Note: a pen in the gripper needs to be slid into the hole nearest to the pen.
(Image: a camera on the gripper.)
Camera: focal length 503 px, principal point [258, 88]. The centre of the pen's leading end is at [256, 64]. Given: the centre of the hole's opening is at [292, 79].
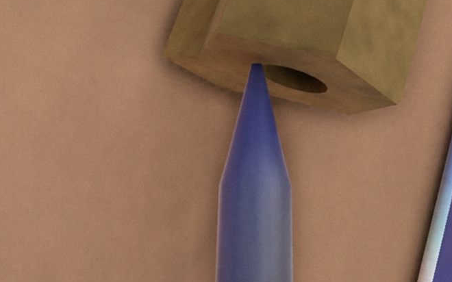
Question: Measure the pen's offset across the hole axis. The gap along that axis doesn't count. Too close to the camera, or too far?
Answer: Too close.
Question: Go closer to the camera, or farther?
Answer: Farther.
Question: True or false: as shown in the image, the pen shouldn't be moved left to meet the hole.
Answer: True
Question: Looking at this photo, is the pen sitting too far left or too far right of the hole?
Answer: It's sitting too far left.
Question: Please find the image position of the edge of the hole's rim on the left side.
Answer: [257, 68]
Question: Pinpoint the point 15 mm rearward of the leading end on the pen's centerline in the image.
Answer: [255, 179]
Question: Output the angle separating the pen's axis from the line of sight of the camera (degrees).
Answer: 76
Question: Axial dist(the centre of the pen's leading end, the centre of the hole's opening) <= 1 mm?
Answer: yes
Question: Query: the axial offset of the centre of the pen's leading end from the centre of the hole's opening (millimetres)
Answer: 0.9
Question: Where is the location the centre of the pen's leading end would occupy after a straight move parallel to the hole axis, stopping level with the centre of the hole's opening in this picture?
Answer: [258, 58]
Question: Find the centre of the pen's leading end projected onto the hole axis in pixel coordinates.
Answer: [290, 85]
